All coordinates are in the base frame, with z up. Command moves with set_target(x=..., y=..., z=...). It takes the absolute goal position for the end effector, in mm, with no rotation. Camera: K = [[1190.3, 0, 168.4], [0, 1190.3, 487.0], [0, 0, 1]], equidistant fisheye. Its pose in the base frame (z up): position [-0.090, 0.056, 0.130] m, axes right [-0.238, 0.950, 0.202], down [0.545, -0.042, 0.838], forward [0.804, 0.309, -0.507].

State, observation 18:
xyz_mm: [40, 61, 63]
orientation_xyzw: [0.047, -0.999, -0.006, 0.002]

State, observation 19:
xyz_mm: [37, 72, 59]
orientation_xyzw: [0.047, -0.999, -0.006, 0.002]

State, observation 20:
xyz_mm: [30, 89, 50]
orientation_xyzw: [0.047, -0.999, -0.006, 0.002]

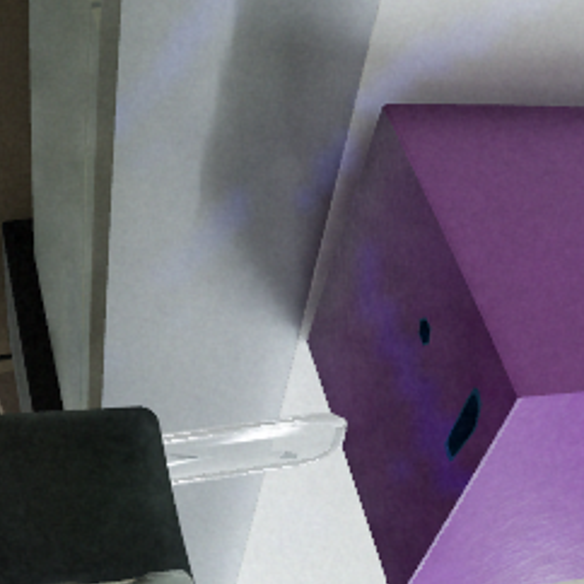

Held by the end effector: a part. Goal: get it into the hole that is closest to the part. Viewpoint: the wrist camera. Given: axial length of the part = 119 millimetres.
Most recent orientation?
[0.047, -0.999, -0.006, 0.002]
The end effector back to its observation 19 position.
set_target(x=37, y=72, z=59)
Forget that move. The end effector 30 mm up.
set_target(x=30, y=89, z=80)
